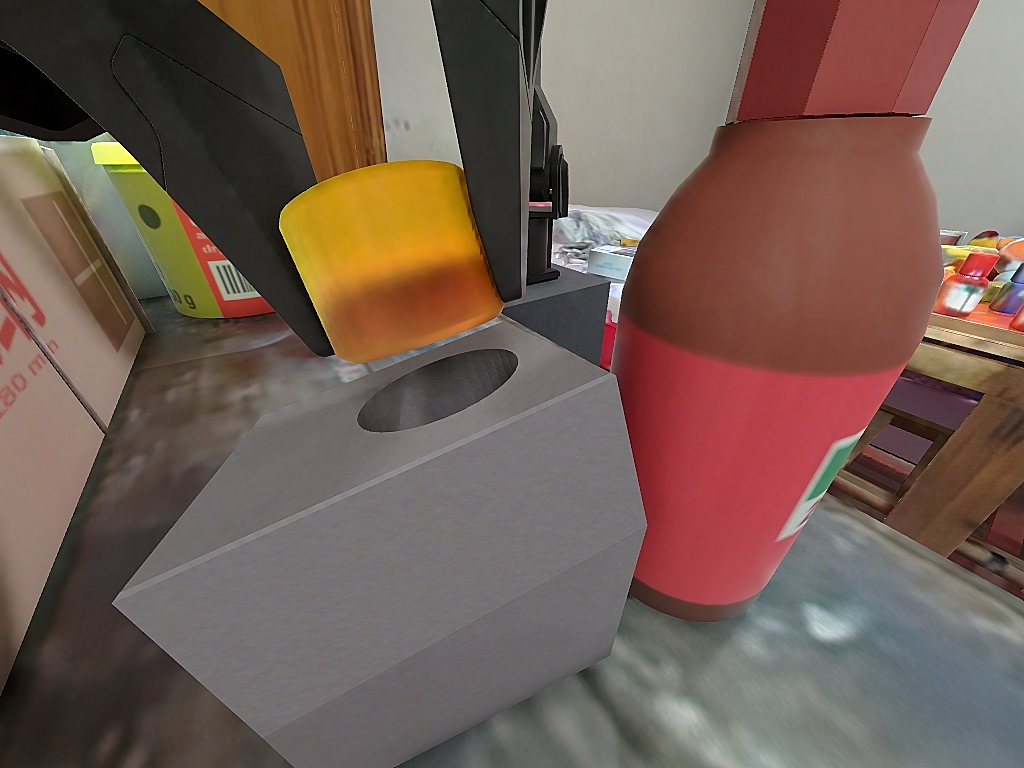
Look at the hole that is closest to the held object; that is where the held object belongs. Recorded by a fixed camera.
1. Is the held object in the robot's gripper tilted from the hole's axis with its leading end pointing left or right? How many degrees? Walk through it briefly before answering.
Leading end at [428, 336]
20 mm back along its center line: [390, 233]
If it were straight, that would be at [385, 233]
The difference has a component of 4.4 px right
At about 5.59 px/mm, that's 4.4 / 5.59 = 0.8 mm
Its back end leans asin(0.8 / 20) = 2° that way, so its leading end points left
So: 2 degrees left
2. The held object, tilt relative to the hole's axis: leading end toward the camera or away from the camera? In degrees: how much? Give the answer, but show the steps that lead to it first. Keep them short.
If it were straight, the held object would be seen about 78° from end-on
It's seen about 86° from end-on
Its back end leans 86 - 78 = 8° away from the camera, so its leading end points toward the camera
So: 8 degrees toward
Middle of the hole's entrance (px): [438, 383]
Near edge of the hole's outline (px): [451, 415]
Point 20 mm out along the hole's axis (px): [399, 291]
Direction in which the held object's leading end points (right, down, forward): [0.29, 0.92, 0.26]
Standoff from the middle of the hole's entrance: 10.2 mm
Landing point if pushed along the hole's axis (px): [447, 381]
